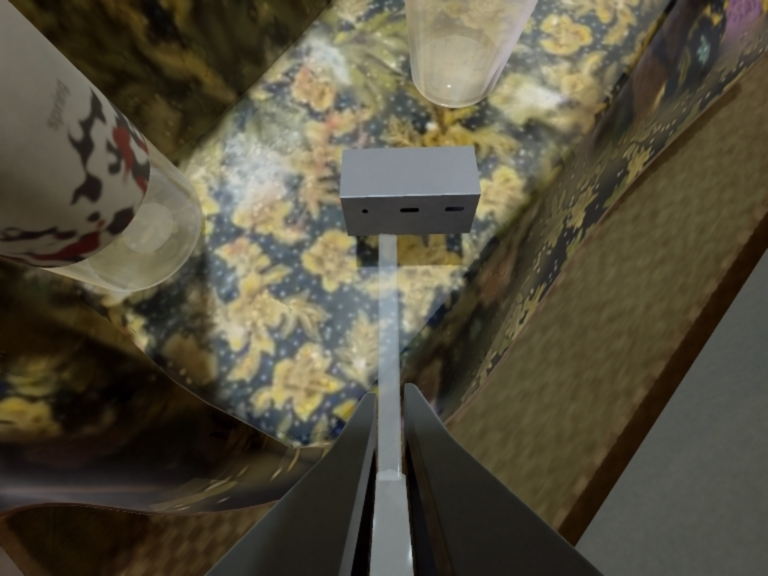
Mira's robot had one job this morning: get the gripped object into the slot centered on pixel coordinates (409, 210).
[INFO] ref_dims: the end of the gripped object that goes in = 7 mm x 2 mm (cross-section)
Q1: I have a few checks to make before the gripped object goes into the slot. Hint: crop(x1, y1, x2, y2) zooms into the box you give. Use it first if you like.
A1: crop(290, 170, 420, 300)
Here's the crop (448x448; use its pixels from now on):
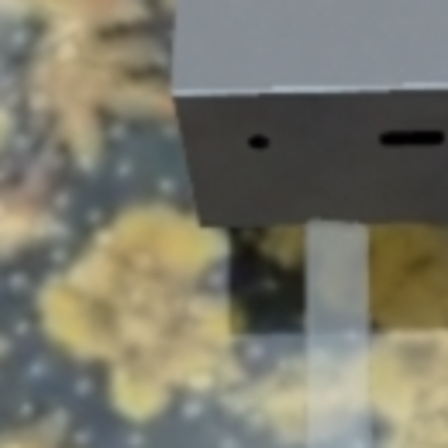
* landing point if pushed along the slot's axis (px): (335, 140)
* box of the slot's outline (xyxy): [379, 130, 445, 146]
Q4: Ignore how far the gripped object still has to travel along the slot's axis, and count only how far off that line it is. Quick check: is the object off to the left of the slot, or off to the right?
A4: It's off to the left.
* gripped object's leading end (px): (336, 223)
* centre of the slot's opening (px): (412, 138)
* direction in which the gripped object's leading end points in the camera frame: [-0.01, -0.89, 0.45]
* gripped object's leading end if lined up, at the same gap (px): (415, 222)
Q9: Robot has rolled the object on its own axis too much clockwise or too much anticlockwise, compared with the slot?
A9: clockwise
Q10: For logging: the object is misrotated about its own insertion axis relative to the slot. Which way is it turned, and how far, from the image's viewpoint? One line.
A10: clockwise 11 degrees
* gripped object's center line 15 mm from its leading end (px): (338, 338)
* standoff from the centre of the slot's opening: 11.9 mm
